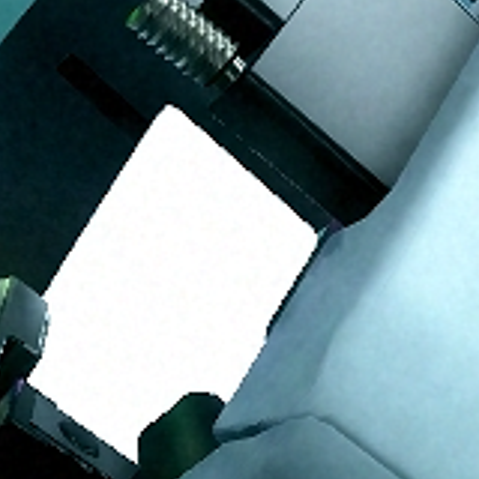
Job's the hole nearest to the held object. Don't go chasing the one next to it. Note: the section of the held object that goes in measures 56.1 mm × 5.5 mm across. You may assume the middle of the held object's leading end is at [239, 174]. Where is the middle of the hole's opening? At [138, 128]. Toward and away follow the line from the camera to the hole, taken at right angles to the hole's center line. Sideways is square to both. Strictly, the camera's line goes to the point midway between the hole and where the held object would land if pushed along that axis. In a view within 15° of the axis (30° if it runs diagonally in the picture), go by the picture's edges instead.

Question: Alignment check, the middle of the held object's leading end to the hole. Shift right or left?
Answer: Left

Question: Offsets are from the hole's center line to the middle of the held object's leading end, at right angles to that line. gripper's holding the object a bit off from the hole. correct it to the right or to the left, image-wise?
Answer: to the left

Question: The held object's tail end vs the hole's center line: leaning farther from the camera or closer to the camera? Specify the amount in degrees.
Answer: 0 degrees

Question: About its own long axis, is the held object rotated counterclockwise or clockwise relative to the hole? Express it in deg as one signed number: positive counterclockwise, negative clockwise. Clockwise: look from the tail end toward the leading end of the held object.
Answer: 1
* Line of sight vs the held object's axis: 28 degrees
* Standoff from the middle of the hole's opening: 7.9 mm
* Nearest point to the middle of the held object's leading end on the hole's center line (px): [130, 139]
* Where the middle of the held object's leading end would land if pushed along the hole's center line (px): [244, 162]
